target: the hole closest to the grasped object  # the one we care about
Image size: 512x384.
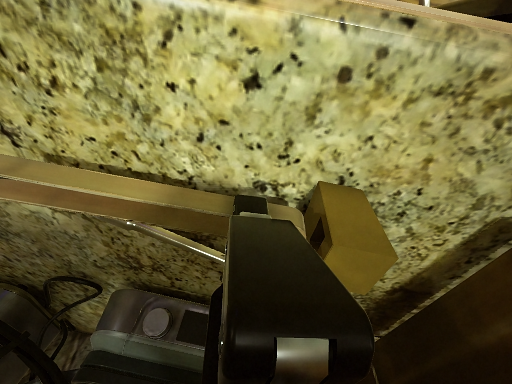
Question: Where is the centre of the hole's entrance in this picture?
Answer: [316, 238]
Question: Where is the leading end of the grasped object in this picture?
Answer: [303, 230]
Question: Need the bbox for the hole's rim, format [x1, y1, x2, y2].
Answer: [309, 216, 325, 261]
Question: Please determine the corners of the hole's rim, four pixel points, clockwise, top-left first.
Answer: [320, 216], [325, 236], [311, 261], [309, 240]
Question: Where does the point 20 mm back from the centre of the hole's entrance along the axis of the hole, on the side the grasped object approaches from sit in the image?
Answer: [288, 232]
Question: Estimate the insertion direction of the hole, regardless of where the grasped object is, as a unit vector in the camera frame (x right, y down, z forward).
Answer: [0.98, 0.21, -0.01]
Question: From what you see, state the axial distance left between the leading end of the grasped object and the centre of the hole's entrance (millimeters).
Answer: 9
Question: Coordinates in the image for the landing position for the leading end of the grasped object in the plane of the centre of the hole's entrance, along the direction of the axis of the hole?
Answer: [315, 233]
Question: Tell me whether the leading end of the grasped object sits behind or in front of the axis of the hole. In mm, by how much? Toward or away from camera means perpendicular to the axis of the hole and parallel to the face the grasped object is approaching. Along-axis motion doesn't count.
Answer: 3 mm behind
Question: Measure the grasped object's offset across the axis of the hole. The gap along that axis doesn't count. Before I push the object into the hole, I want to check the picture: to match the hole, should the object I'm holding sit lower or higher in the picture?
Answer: lower
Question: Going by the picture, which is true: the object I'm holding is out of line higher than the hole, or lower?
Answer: higher
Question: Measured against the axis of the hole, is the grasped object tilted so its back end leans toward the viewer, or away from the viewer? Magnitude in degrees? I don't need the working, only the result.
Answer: 3° toward
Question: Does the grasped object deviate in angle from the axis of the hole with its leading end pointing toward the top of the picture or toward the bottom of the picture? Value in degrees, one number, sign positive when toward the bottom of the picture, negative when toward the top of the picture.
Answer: -2
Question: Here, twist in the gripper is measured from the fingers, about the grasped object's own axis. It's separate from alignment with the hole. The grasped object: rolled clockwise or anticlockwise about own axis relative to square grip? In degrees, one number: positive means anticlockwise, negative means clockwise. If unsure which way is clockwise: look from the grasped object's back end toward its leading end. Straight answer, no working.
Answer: -1
